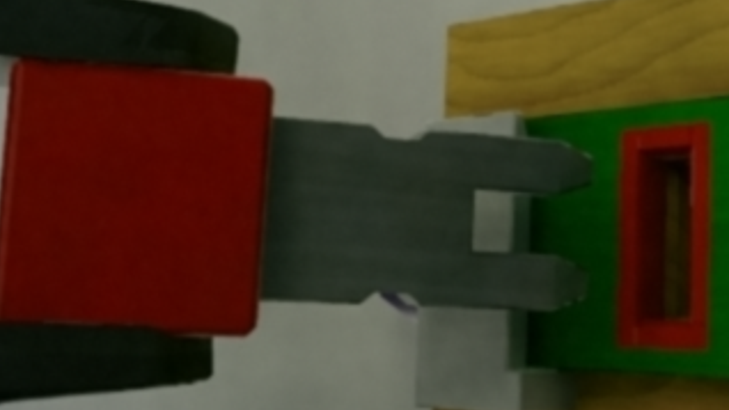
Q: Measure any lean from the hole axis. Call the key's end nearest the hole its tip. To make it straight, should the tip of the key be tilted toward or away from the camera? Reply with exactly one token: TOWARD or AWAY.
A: AWAY
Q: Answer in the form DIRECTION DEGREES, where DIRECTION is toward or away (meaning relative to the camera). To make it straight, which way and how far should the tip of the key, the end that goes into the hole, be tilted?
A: away 25
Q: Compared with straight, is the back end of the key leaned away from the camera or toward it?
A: Away from the camera
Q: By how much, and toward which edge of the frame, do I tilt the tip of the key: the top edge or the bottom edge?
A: 2° toward the bottom edge
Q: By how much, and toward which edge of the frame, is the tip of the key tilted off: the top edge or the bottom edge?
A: 2° toward the top edge
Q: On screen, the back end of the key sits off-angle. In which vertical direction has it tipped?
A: Down
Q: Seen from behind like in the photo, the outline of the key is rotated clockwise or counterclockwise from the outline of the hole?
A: clockwise
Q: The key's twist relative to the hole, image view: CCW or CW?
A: CW
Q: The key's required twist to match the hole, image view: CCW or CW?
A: CCW
